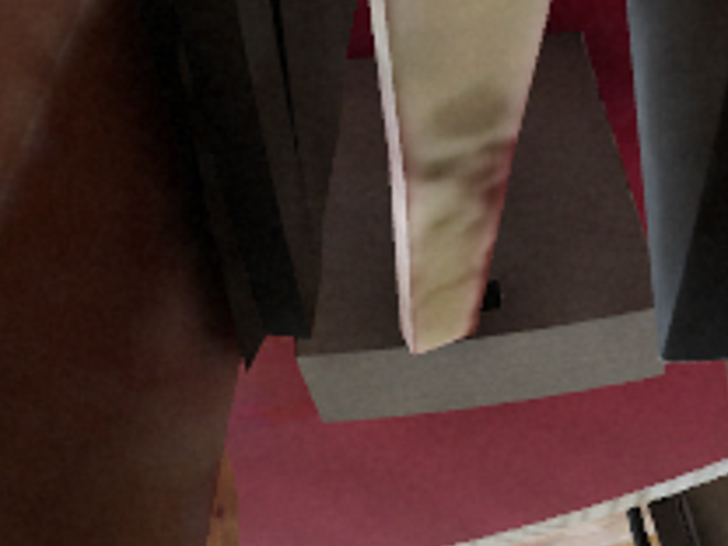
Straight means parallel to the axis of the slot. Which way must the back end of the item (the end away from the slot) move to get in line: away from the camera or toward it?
Away from the camera
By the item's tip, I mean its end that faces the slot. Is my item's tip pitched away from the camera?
Yes.
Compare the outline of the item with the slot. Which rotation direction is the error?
Counterclockwise
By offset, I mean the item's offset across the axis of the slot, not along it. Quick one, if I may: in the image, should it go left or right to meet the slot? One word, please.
right
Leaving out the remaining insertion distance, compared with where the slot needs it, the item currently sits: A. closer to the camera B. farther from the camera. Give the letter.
A
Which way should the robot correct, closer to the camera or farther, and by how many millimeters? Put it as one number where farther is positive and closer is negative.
+9.0 mm
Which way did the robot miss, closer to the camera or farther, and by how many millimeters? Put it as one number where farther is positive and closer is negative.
-9.0 mm
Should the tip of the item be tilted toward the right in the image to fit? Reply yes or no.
yes
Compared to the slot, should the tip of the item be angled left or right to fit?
Right.
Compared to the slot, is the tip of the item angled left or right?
Left.
